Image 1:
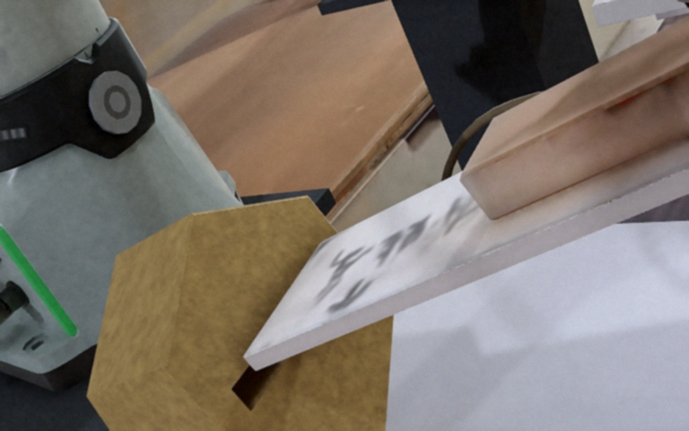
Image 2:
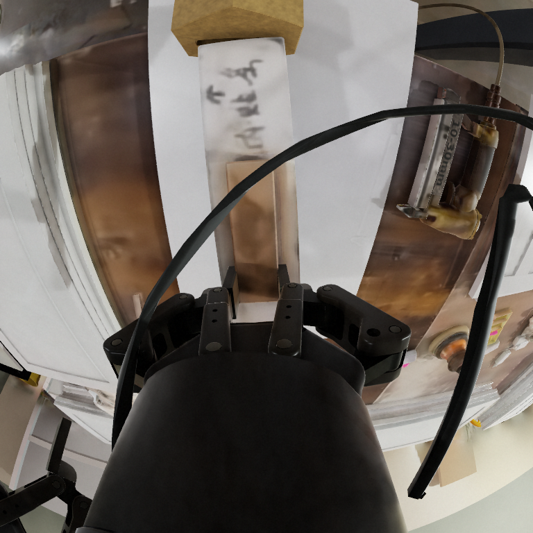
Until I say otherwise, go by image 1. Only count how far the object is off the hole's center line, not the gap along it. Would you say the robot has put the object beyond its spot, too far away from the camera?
No

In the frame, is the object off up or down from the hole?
up

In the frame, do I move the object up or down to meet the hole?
down

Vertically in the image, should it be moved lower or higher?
Lower

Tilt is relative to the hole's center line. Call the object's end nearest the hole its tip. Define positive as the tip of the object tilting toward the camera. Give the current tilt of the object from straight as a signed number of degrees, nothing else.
4

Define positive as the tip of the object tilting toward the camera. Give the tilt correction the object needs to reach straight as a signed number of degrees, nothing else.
-4

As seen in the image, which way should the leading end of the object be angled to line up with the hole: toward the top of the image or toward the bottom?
top

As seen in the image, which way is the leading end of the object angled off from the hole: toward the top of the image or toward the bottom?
bottom

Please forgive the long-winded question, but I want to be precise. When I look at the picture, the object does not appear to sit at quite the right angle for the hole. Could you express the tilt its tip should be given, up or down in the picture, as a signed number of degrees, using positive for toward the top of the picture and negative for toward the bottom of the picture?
+2°
